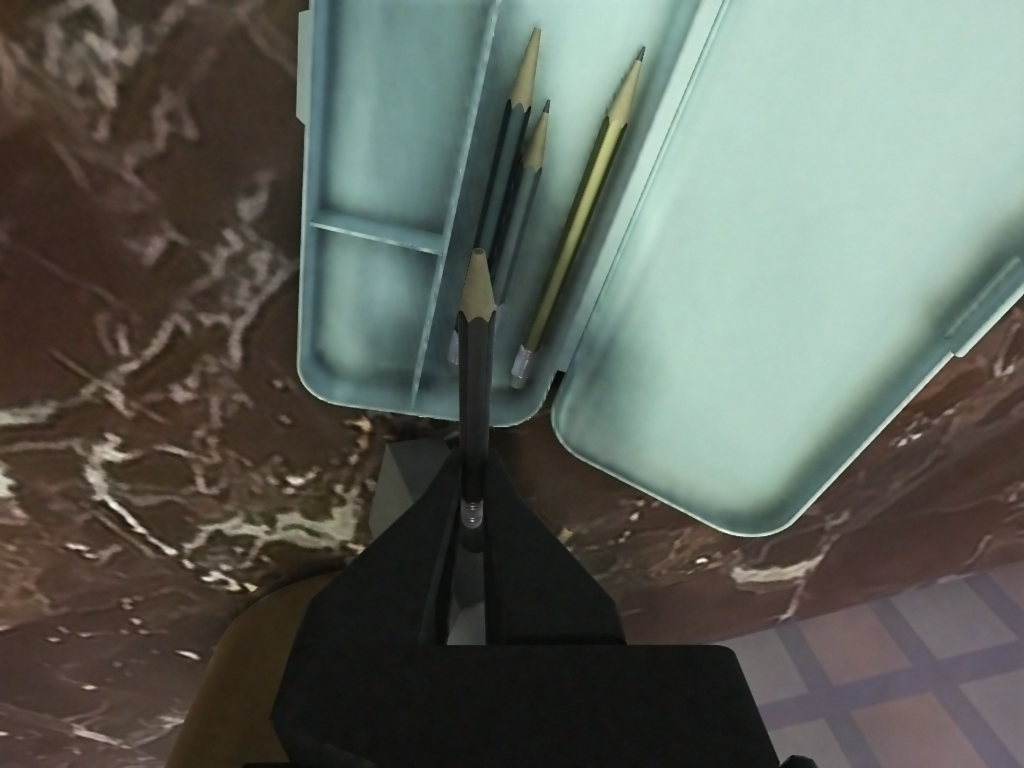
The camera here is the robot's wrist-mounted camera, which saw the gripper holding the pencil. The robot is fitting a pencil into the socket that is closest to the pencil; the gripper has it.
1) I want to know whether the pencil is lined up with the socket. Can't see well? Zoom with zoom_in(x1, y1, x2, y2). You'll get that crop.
zoom_in(410, 470, 540, 600)
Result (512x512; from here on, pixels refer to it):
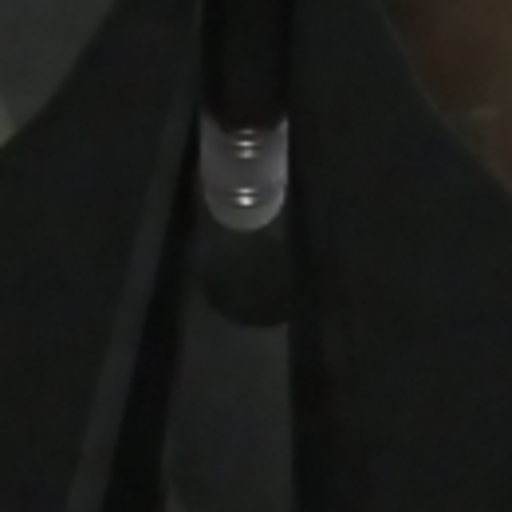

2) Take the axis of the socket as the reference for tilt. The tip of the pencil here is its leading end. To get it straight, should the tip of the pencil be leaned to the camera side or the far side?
Lean it 16° to the camera side.

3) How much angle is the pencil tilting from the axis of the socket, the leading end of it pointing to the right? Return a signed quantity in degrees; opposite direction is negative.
10

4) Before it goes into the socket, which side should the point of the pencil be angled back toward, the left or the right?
It should be angled back toward the left.
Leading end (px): (244, 198)
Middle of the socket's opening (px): (253, 277)
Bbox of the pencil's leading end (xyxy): [205, 162, 283, 234]
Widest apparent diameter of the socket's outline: 114 px
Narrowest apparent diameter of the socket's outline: 94 px
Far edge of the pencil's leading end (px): (257, 164)
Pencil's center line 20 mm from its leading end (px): (247, 81)
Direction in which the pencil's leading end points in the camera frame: [-0.07, 0.69, 0.72]
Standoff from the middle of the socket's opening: 8.8 mm
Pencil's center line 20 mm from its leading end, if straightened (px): (307, 47)
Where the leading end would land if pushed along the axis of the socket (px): (219, 258)
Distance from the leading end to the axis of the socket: 3.6 mm
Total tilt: 18°
